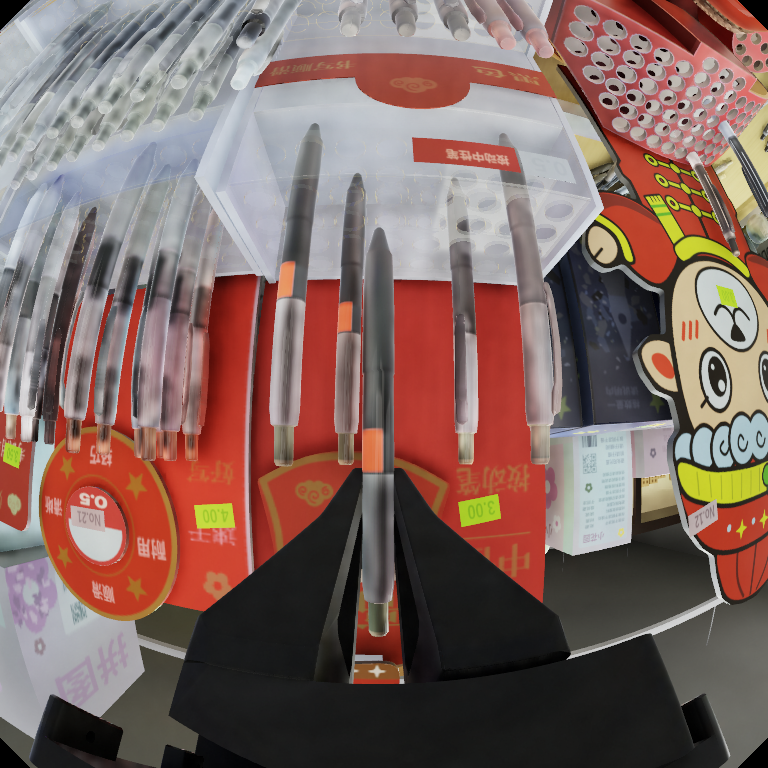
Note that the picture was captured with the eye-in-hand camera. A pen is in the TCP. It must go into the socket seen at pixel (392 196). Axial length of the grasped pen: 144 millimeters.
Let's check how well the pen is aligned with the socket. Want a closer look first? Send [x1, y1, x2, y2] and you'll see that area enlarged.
[280, 140, 460, 320]
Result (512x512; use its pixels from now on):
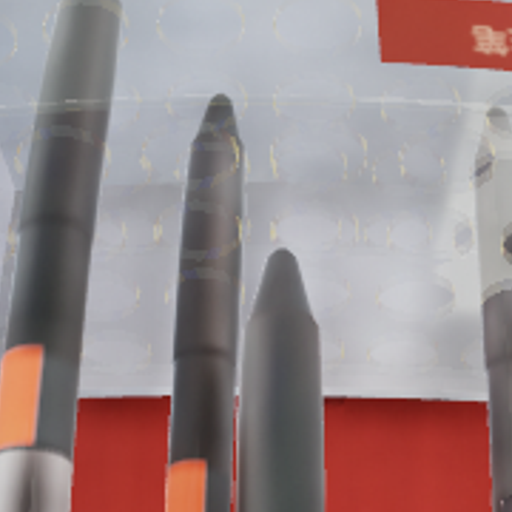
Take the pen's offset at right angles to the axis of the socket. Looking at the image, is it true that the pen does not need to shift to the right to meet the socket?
No
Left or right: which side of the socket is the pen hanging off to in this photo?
left
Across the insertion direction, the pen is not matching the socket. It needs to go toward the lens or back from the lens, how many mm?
Toward the lens, 9.1 mm.
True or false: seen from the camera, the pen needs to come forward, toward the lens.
True
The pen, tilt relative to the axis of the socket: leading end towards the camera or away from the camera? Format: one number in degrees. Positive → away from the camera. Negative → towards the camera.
+1
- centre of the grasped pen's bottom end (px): (281, 253)
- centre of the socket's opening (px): (319, 160)
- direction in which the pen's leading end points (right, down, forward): [0.00, -0.97, 0.24]
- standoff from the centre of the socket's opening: 9.3 mm
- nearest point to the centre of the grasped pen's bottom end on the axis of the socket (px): (320, 212)
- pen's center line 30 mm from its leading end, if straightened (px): (280, 446)
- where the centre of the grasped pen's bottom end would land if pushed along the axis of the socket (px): (282, 202)
